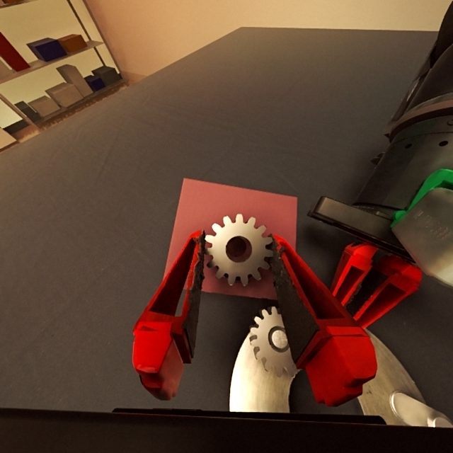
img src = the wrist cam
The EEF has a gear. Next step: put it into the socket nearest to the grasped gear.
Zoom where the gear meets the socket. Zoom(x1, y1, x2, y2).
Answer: zoom(180, 190, 310, 320)
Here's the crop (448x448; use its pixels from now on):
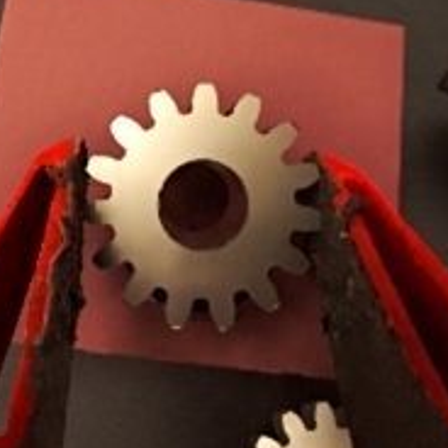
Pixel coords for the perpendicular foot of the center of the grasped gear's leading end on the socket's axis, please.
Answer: (220, 222)
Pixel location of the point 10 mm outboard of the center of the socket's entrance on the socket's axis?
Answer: (222, 222)
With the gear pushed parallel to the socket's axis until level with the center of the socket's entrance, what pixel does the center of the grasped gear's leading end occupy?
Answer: (188, 198)
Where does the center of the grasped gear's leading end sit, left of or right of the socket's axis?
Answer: Left
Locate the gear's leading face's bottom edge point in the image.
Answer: (194, 295)
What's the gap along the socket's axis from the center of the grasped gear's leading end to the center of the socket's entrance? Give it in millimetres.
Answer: Unclear from nearly end-on: about 5 to 18 mm. A side view would help.
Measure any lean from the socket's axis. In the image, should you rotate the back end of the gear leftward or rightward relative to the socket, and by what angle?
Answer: Rightward, 7°
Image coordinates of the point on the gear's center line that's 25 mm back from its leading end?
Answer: (202, 204)
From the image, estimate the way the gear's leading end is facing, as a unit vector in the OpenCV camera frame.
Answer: [0.01, 0.08, 1.00]
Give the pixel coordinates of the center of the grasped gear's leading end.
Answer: (194, 196)
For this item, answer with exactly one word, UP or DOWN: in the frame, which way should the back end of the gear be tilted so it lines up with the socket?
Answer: UP
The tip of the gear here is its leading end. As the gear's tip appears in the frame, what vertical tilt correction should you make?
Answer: Tip tilted down
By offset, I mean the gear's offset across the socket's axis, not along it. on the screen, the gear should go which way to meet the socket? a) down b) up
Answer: a
